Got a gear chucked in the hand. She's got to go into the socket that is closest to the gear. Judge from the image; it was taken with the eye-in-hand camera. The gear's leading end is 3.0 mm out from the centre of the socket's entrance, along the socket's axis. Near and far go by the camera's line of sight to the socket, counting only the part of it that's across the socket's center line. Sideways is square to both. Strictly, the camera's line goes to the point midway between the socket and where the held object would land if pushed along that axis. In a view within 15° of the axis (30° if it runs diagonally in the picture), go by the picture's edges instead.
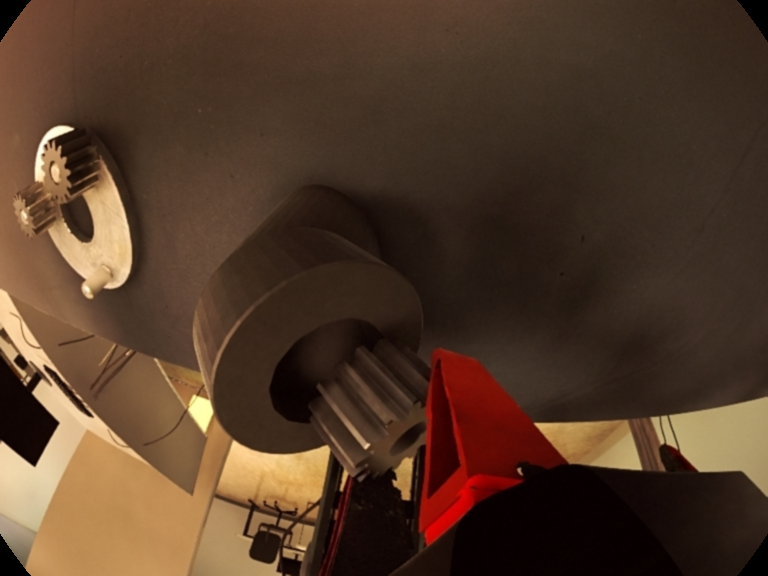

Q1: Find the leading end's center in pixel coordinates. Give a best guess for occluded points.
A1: (361, 387)

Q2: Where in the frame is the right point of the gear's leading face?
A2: (407, 348)

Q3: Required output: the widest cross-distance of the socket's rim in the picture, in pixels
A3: 132 px

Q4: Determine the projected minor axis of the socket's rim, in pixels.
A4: 85 px

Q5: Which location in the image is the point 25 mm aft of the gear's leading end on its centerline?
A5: (408, 438)

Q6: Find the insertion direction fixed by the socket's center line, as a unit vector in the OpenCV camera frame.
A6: [-0.60, -0.42, 0.68]

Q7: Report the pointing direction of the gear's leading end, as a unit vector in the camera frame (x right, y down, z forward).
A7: [-0.61, -0.48, 0.63]

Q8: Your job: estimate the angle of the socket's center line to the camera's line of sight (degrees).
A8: 51°

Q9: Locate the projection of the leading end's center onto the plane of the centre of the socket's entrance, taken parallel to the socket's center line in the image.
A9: (356, 382)

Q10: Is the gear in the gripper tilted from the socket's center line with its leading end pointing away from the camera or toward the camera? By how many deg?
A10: toward, 4°

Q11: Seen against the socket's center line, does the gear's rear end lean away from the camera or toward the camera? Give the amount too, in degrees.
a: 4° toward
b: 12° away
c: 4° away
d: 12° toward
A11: c

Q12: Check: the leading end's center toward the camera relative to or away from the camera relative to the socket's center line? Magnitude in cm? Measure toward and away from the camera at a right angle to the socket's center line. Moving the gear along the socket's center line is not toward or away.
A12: away, 1.15 cm

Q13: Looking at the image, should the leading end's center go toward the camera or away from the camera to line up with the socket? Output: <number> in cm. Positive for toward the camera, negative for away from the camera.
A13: 1.15
